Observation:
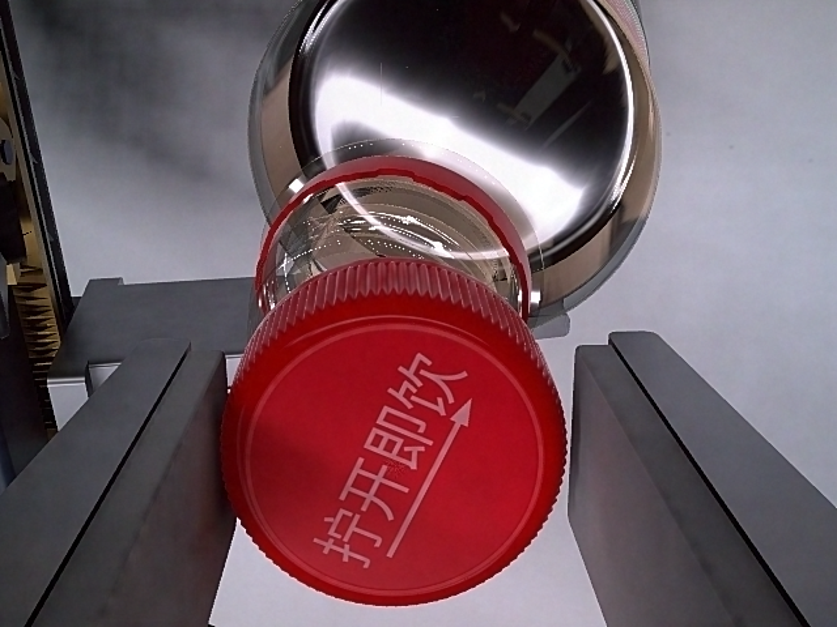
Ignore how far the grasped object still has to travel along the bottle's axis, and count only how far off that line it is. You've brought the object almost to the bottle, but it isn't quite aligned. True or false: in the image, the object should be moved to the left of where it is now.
True
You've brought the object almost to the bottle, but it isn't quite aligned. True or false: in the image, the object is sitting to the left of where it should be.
False
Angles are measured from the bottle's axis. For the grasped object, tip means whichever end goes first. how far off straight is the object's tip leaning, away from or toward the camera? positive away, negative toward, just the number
+14°
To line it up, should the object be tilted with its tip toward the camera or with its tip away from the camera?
Tilt it 14° with its tip toward the camera.
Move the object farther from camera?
No
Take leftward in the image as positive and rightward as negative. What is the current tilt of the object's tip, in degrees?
7°
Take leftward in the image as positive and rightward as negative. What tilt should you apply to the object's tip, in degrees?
-7°
